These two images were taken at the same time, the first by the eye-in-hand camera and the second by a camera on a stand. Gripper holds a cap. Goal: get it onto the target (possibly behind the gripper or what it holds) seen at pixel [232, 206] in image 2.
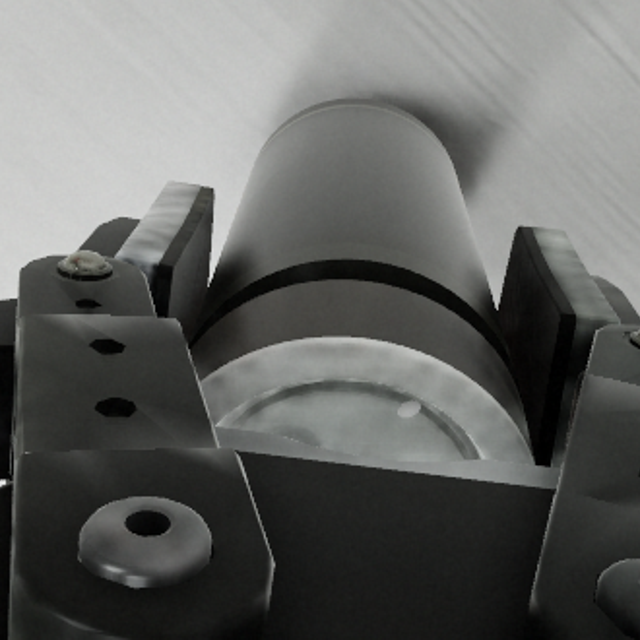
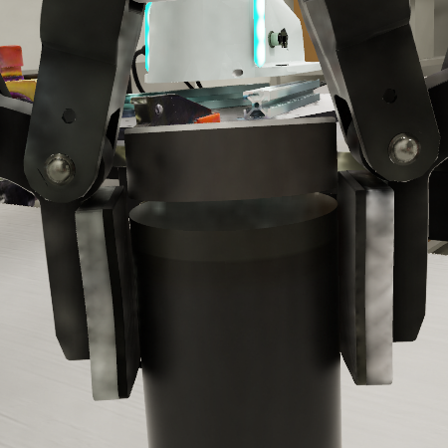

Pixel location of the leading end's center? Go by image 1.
(343, 442)
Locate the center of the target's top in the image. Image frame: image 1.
(346, 425)
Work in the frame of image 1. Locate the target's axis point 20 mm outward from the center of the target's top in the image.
(344, 525)
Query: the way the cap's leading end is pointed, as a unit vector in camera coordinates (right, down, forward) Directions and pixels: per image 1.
[0.04, -0.36, 0.93]
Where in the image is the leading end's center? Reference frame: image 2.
(232, 190)
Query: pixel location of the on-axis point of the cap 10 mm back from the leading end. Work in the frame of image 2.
(230, 138)
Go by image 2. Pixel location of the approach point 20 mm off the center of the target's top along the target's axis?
(227, 102)
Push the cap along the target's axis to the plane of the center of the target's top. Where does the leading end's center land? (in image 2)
(233, 205)
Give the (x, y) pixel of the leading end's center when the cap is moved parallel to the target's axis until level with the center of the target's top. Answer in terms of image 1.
(344, 429)
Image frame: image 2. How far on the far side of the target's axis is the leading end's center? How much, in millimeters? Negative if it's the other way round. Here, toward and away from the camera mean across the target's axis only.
+0.5
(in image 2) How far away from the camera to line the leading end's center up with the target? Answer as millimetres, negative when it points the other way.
-0.5
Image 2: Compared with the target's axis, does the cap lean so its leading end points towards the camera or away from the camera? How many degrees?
towards, 6 deg
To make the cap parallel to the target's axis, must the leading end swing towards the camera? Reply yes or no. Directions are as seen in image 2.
no
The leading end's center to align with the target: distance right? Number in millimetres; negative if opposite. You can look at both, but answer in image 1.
+0.2
